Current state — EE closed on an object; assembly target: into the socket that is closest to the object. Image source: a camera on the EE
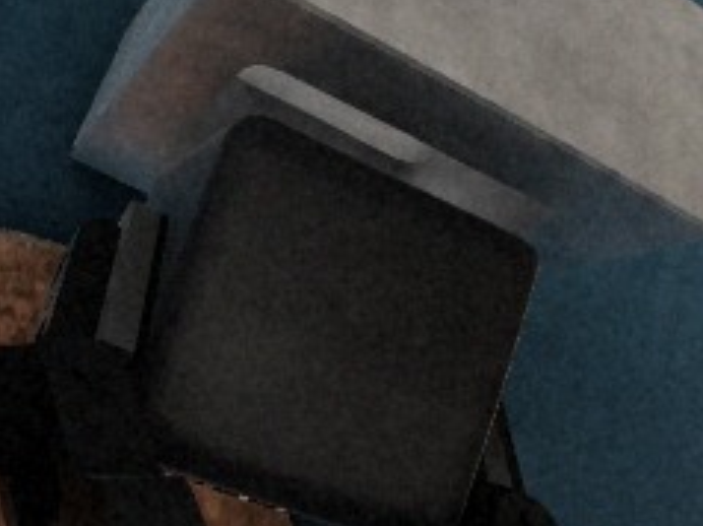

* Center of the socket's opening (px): (332, 182)
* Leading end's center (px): (329, 197)
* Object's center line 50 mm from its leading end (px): (242, 454)
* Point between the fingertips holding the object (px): (287, 319)
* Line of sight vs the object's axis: 75°
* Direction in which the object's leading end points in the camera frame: [0.32, -0.88, 0.36]
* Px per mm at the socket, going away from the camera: 1.8
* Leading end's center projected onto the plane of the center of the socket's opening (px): (334, 183)

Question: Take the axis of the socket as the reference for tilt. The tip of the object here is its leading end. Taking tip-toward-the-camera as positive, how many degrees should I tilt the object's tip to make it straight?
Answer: -3 degrees

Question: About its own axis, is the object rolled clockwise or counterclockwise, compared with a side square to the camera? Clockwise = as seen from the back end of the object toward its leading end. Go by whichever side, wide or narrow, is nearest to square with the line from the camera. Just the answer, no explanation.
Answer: Clockwise
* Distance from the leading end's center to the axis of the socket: 0.5 mm
